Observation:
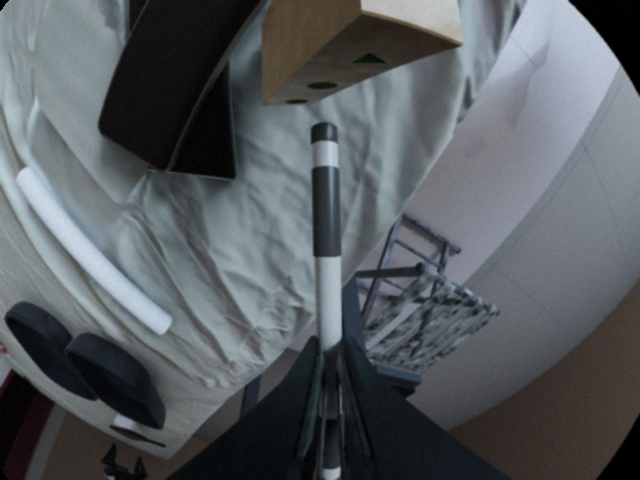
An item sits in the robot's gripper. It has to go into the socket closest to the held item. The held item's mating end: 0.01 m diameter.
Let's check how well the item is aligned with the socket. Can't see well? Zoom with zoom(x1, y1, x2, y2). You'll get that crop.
zoom(240, 70, 400, 230)
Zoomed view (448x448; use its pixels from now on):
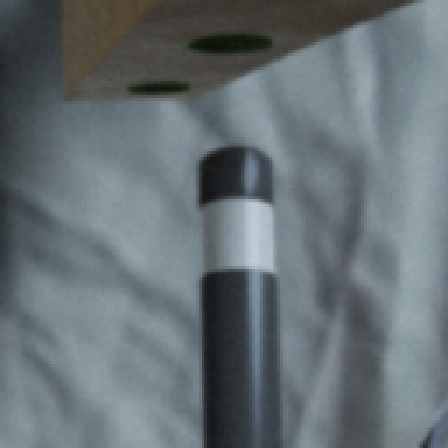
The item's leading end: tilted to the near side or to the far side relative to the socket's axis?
far side
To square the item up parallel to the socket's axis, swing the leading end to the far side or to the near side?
near side
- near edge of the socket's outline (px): (230, 34)
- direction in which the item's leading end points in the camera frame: [-0.02, -1.00, -0.01]
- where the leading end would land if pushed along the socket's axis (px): (231, 45)
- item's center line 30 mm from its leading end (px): (241, 384)
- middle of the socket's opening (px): (230, 44)
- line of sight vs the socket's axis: 77 deg
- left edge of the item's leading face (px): (196, 159)
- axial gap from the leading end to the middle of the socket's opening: 15.5 mm
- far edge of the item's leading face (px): (235, 172)
